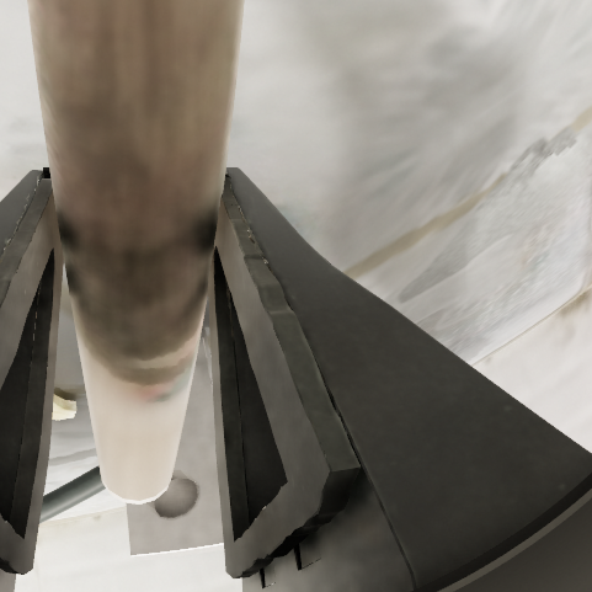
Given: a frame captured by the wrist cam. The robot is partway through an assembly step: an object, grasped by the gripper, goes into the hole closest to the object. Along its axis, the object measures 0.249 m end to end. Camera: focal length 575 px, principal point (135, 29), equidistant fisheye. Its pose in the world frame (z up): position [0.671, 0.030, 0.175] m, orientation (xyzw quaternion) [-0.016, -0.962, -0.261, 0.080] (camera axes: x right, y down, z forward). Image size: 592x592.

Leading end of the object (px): (136, 473)
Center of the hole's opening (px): (170, 493)
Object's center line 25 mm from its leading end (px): (134, 454)
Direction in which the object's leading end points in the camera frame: [0.03, 0.86, 0.50]
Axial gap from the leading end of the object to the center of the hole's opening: 82.5 mm
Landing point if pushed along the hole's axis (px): (177, 505)
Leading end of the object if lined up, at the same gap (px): (127, 456)
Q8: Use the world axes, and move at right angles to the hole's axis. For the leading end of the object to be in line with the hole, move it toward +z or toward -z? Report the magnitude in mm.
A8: -z, 7.5 mm
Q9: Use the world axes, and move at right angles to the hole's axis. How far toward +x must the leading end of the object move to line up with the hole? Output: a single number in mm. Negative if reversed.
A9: 2.0
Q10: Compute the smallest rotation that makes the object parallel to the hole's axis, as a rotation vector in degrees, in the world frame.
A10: [0, 0, 13]
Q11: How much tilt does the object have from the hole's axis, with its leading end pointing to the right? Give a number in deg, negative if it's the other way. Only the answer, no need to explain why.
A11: -12
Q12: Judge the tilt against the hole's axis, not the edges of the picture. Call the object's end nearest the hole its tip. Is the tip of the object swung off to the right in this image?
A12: No.
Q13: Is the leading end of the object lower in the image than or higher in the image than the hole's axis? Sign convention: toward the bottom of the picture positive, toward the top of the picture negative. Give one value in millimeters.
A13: 7.1
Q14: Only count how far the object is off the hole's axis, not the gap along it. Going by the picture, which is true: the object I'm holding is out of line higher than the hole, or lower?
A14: lower
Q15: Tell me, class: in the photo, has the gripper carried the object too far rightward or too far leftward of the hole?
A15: It has carried it too far rightward.
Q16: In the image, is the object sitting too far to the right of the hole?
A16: Yes
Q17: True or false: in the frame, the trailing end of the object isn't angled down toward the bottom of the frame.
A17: True
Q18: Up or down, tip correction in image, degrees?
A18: Up 2°
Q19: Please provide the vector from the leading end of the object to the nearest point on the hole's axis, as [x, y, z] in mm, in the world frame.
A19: [2.0, 0.5, -7.5]
